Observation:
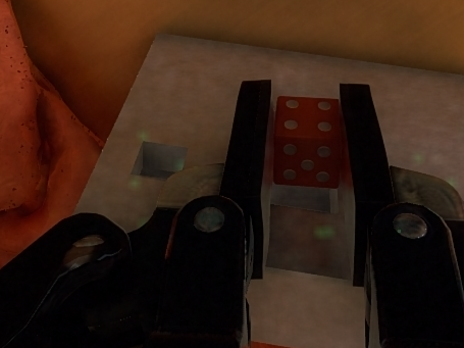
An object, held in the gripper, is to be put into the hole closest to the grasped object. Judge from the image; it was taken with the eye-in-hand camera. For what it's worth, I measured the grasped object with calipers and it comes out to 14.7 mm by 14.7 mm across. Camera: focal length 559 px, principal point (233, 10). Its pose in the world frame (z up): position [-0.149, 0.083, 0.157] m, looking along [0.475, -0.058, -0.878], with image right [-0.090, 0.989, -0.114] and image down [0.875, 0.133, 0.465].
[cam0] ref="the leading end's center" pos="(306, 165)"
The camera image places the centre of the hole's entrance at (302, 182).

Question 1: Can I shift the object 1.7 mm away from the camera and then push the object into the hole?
Not yet. That move goes the wrong way. Tilt the object's rear end 7° right, pivoting on its leading end. Move the object 1.7 mm toward the camera. Then guide it straight in.
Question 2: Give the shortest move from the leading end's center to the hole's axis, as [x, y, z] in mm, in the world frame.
[0.0, -0.3, 1.6]
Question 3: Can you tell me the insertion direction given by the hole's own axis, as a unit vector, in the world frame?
[1.00, 0.00, 0.00]
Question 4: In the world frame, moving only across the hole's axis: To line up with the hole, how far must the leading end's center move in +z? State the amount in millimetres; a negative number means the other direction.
1.6
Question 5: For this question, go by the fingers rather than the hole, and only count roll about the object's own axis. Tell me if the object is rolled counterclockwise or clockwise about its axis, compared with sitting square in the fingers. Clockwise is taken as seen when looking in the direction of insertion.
Clockwise
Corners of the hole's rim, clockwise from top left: (270, 153), (335, 163), (338, 214), (266, 203)
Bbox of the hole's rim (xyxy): [266, 153, 338, 214]
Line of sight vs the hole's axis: 46°
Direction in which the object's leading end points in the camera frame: [0.04, 0.88, 0.47]
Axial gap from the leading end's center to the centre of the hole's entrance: 4.0 mm
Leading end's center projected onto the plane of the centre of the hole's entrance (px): (303, 177)
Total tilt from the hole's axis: 7°
